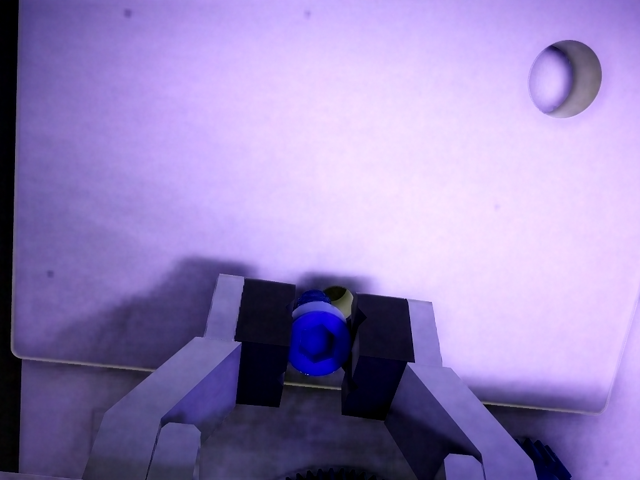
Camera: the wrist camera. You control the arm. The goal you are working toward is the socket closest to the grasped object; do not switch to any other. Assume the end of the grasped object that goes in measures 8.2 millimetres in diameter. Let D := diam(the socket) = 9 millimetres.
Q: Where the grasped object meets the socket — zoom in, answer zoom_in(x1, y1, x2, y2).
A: zoom_in(240, 270, 400, 430)
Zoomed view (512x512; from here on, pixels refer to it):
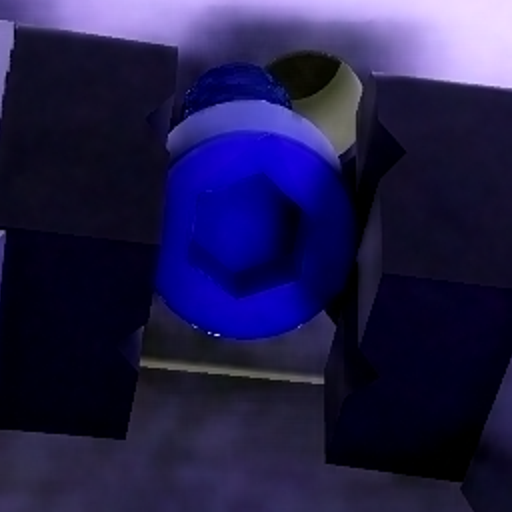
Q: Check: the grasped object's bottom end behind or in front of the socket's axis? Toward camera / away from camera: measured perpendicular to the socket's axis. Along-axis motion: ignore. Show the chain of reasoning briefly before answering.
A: Leading end at [237, 117], socket at [305, 109]
Gap along the axis ≈ 3.3 mm
Pushed straight in, it lands at [234, 101]
Its miss has a component of 23.2 px toward the viewer
Scale that way ≈ 12.5 px/mm
Offset = 23.2 / 12.5 = 1.9 mm
=> In front
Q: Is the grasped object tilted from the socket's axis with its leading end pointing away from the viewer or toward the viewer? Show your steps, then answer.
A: Leading end at [237, 117]
20 mm back along its center line: [247, 194]
If it were straight, that would be at [256, 231]
The difference has a component of 37.0 px toward the viewer
At about 14.63 px/mm, that's 37.0 / 14.63 = 2.5 mm
Its back end leans asin(2.5 / 20) = 7° that way, so its leading end points away from the viewer
=> Away
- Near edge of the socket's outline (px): [293, 53]
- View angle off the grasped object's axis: 14°
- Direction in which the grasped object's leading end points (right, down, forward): [-0.04, -0.13, 0.99]
